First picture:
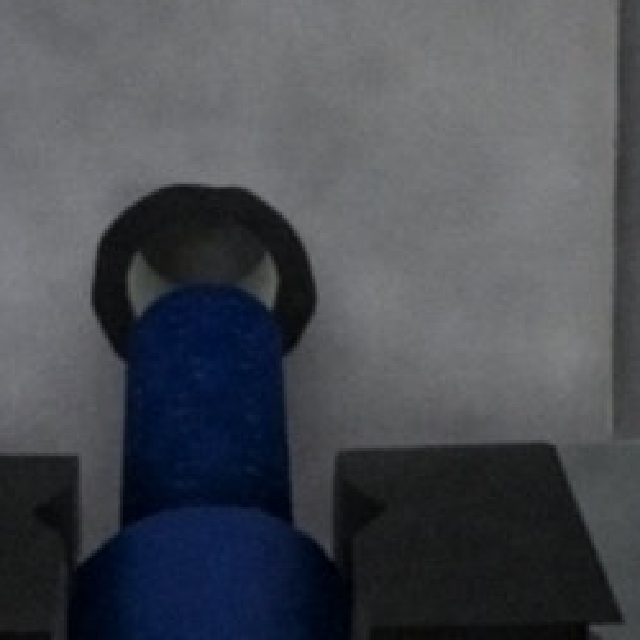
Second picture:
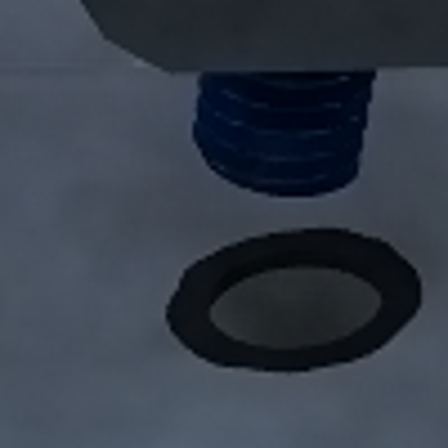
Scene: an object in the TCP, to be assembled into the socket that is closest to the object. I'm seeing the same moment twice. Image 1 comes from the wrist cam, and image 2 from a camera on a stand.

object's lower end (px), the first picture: [204, 340]
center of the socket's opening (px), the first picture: [202, 287]
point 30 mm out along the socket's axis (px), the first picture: [198, 575]
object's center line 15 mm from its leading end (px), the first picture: [207, 538]
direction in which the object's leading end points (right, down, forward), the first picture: [-0.04, -0.36, 0.93]
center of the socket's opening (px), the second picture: [294, 298]
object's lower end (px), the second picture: [275, 152]
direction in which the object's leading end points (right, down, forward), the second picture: [-0.09, 0.71, 0.70]
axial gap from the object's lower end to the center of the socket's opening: 8.1 mm
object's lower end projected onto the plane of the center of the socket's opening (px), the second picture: [285, 296]
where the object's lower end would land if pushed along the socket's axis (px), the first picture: [205, 280]
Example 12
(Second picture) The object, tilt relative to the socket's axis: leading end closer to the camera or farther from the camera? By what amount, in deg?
2° farther
